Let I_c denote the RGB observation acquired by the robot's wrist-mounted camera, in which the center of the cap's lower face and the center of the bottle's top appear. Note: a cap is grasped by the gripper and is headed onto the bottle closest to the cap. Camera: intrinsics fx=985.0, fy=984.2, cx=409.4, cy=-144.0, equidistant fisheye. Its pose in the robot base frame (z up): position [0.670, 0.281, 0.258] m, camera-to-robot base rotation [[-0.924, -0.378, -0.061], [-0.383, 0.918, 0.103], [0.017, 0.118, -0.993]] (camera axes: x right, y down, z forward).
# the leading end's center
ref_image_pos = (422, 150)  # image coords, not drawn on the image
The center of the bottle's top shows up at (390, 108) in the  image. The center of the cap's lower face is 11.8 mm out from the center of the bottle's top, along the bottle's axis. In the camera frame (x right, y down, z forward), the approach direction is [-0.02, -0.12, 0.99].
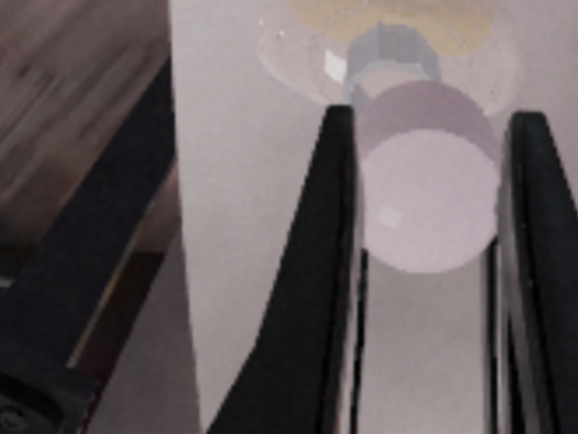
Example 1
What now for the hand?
Swing the cap's back end 8° away from the camera, pivoting on its leading end. Shift the cap 4.5 mm left and 2.2 mm towards the camera. Then slide it straight on.
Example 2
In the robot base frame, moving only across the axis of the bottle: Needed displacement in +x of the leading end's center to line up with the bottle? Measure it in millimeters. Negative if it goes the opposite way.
5.0
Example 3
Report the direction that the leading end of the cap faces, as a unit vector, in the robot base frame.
[-0.06, 0.12, -0.99]
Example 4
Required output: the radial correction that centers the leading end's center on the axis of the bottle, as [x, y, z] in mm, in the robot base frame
[5.0, -0.2, 0.0]
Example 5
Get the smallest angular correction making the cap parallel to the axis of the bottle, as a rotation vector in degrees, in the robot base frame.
[-7, -3, 0]
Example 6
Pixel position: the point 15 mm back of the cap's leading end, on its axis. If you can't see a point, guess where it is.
(424, 183)
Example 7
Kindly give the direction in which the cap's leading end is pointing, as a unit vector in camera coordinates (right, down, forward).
[-0.01, 0.01, 1.00]
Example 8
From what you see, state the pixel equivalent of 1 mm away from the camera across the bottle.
6.0
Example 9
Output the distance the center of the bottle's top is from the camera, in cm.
15.4 cm
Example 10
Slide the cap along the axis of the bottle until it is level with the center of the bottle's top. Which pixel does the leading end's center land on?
(420, 120)
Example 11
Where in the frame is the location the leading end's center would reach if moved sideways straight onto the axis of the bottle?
(390, 138)
